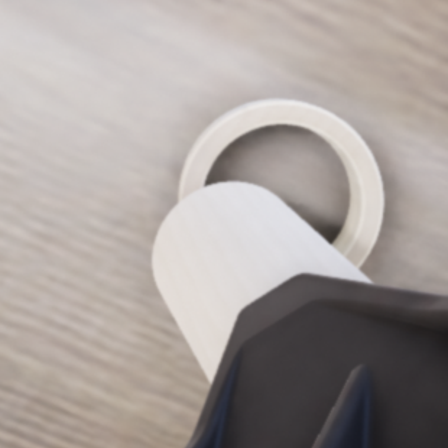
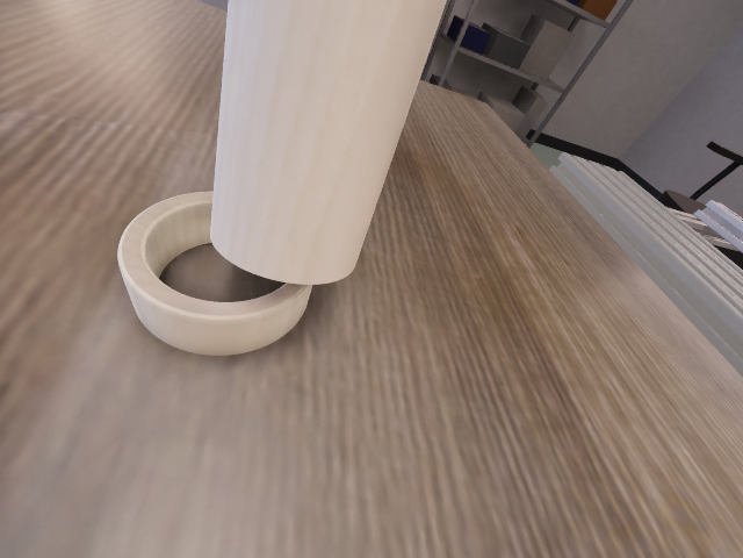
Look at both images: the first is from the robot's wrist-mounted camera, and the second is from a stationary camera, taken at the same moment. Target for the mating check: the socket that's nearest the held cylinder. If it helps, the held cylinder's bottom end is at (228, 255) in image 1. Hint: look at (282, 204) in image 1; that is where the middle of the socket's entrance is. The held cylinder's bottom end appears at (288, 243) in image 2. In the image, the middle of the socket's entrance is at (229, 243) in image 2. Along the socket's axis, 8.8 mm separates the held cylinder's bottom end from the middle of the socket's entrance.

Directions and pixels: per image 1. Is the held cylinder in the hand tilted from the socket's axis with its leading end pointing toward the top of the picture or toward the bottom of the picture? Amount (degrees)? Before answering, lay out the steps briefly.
Leading end at (228, 255)
10 mm back along its center line: (241, 273)
If it were straight, that would be at (230, 265)
The difference has a component of 8.6 px toward the bottom of the picture
At about 5.28 px/mm, that's 8.6 / 5.28 = 1.6 mm
Its tail end leans asin(1.6 / 10) = 9° that way, so its leading end points toward the top of the picture
Answer: Up, 9 degrees

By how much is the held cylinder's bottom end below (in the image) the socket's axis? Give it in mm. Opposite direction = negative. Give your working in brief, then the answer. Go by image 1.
Leading end at (228, 255), socket at (282, 204)
Gap along the axis ≈ 8.8 mm
Pushed straight in, it lands at (226, 248)
Its miss has a component of 42.6 px toward the bottom of the picture
Scale that way ≈ 4.85 px/mm
Offset = 42.6 / 4.85 = 8.8 mm
Answer: 8.8

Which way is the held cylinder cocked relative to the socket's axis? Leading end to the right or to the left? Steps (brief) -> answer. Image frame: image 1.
Leading end at (228, 255)
10 mm back along its center line: (241, 273)
If it were straight, that would be at (230, 265)
The difference has a component of 11.7 px to the right
At about 5.38 px/mm, that's 11.7 / 5.38 = 2.2 mm
Its tail end leans asin(2.2 / 10) = 13° that way, so its leading end points to the left
Answer: Left
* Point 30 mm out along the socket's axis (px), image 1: (298, 226)
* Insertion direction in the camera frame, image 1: [-0.12, -0.20, 0.97]
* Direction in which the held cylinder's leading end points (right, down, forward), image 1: [-0.33, -0.35, 0.88]
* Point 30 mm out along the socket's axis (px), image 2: (228, 113)
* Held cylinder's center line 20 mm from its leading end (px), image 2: (309, 148)
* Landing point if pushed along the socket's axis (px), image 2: (283, 271)

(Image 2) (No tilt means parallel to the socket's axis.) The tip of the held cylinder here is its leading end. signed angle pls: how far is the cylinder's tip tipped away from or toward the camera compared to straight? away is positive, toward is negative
-15°
